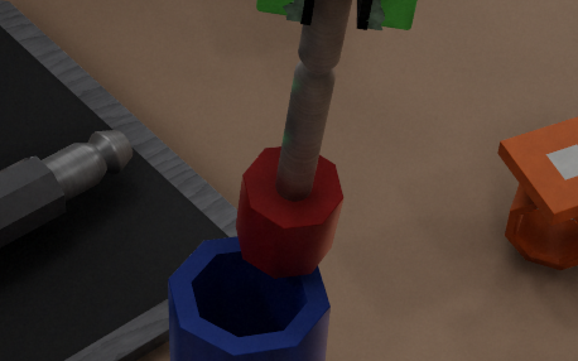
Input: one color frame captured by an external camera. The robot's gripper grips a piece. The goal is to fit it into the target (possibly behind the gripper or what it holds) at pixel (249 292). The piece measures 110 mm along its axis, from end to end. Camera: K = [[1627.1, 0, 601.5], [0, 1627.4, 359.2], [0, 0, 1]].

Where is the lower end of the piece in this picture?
(283, 237)

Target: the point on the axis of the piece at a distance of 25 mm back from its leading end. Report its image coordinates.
(295, 174)

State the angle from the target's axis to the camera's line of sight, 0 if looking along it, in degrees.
38.8°

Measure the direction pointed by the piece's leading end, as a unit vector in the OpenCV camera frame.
[-0.26, 0.41, 0.87]

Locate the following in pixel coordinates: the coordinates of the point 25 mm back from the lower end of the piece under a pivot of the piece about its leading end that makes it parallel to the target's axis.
(288, 152)

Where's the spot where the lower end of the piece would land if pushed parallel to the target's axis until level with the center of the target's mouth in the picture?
(282, 253)

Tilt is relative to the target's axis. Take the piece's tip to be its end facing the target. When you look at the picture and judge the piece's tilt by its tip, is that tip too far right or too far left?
The tip is too far left.

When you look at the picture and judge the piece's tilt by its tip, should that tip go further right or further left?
The tip should go further right.

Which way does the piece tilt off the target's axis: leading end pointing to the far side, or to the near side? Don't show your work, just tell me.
far side

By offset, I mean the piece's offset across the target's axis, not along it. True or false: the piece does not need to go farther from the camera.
True

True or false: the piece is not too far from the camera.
False
